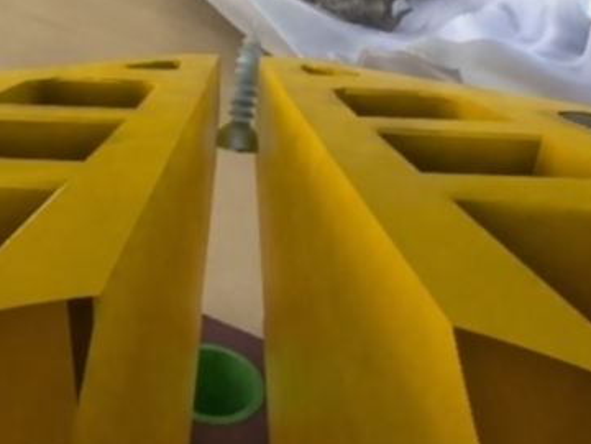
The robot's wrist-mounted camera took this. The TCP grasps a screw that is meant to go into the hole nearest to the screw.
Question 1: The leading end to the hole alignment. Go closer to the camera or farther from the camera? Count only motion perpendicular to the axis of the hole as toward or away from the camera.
Closer

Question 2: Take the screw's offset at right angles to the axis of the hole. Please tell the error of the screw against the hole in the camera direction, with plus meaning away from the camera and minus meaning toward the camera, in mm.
+4.9 mm

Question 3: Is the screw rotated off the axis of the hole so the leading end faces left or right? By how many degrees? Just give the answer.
0 deg
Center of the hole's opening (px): (210, 379)
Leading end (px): (236, 149)
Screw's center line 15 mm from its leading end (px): (253, 33)
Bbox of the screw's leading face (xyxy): [208, 141, 263, 158]
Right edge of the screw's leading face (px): (263, 154)
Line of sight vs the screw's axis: 75 deg
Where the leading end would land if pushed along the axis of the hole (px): (207, 351)
